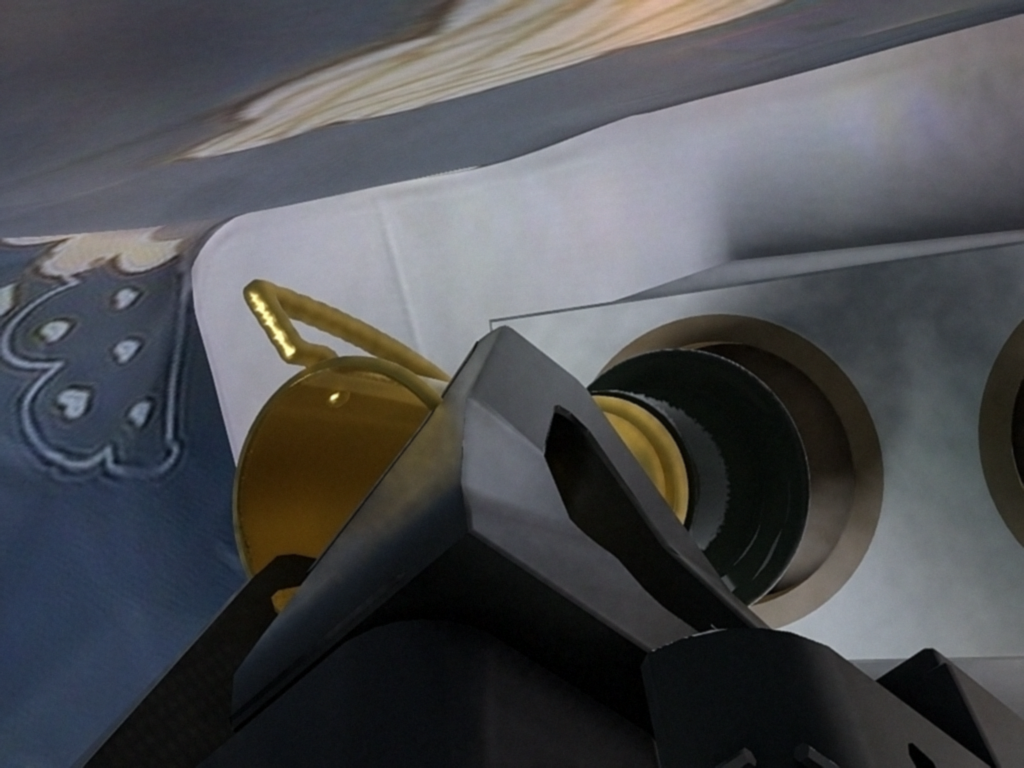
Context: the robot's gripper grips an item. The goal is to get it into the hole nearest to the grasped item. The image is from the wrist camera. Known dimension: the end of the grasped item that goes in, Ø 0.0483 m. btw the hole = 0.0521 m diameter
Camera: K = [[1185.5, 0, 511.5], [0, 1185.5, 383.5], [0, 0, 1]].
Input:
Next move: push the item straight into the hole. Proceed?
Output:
Not yet. Tilt the item's tail end 6° to the right and 3° toward the bottom of the picture, pivoting on its leading end. Then push it straight in.
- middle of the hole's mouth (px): [716, 474]
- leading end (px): [673, 486]
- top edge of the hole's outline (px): [716, 341]
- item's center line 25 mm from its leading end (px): [615, 489]
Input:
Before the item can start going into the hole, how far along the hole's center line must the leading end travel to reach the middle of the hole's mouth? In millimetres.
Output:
Unclear when looking along the axis: roughly 11 to 35 mm. A side view would settle it.
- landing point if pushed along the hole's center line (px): [710, 475]
